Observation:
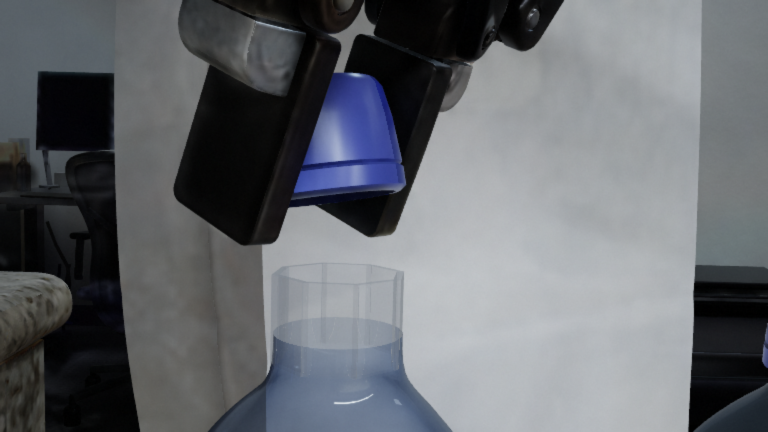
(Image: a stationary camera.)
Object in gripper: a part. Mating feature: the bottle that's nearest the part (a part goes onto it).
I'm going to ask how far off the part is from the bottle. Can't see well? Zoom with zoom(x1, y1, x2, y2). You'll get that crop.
zoom(170, 70, 450, 350)
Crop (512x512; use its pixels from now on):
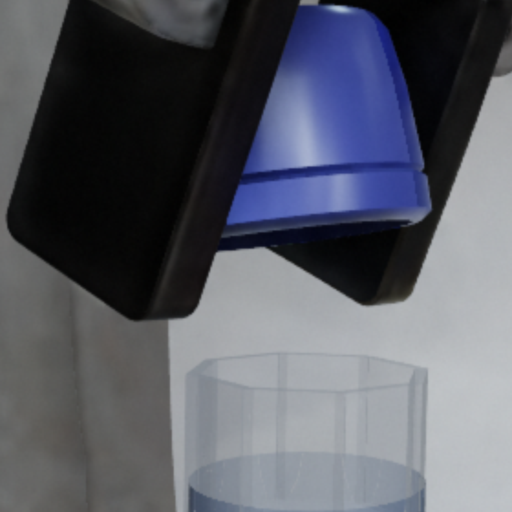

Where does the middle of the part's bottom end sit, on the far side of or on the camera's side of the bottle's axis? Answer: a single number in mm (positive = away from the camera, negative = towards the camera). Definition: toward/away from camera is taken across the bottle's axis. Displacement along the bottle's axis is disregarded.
-0.8

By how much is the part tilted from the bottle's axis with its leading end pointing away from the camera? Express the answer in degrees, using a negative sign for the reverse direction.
-8

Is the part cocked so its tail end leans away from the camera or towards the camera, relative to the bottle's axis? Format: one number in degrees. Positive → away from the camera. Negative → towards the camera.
+8

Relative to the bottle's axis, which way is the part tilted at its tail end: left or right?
left

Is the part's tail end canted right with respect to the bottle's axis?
no

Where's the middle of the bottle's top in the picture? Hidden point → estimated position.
x=310, y=370

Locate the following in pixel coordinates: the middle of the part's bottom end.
x=281, y=237

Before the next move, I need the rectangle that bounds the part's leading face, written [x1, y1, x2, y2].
[128, 217, 433, 257]

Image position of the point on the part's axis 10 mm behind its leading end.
x=270, y=142

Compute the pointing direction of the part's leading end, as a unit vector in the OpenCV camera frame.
[0.12, 0.99, -0.03]

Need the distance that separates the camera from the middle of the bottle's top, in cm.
16.2 cm

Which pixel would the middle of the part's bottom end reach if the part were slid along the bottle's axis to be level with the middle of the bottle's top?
x=278, y=371

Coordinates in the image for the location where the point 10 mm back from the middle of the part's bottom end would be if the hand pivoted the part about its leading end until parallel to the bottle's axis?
x=283, y=141
